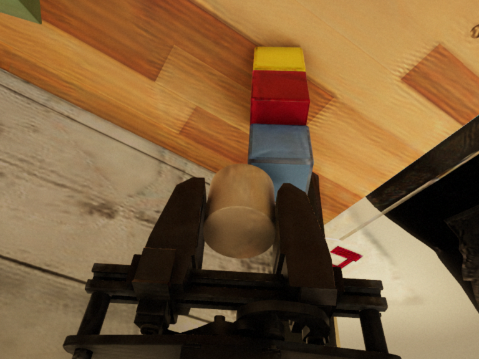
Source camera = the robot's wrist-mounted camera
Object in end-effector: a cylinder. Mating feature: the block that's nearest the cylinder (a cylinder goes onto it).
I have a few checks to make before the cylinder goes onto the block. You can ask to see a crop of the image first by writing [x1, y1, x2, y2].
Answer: [100, 79, 380, 359]
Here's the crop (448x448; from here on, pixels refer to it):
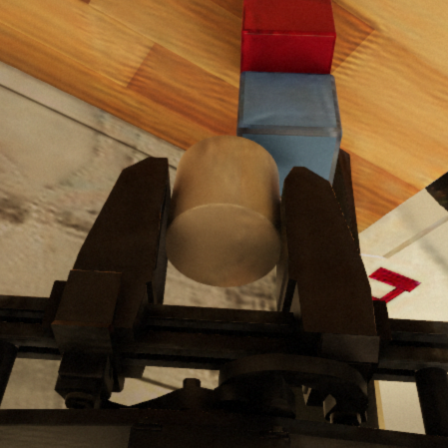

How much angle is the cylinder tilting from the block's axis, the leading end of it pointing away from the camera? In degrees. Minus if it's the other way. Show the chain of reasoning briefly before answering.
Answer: If it were straight, the cylinder would be seen about 46° from end-on
It's seen about 39° from end-on
Its back end leans 46 - 39 = 7° closer to the camera, so its leading end points farther from the camera
Final answer: 7

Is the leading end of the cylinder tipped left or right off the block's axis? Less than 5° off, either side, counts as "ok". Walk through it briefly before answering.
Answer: Leading end at (227, 176)
20 mm back along its center line: (224, 224)
If it were straight, that would be at (223, 231)
The difference has a component of 0.9 px right
At about 3.84 px/mm, that's 0.9 / 3.84 = 0.2 mm
Its back end leans asin(0.2 / 20) = 1° that way, so its leading end points left
Final answer: ok

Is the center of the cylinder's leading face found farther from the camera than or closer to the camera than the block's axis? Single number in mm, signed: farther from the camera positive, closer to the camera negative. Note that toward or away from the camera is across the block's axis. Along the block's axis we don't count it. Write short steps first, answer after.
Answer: Leading end at (227, 176), block at (285, 167)
Gap along the axis ≈ 8.3 mm
Pushed straight on, it lands at (229, 156)
Its miss has a component of 9.8 px closer to the camera
Scale that way ≈ 2.38 px/mm
Offset = 9.8 / 2.38 = 4.1 mm
Final answer: -4.1
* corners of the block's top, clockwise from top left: (236, 128), (343, 132), (329, 201), (235, 197)
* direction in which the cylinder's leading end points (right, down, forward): [0.05, -0.60, 0.80]
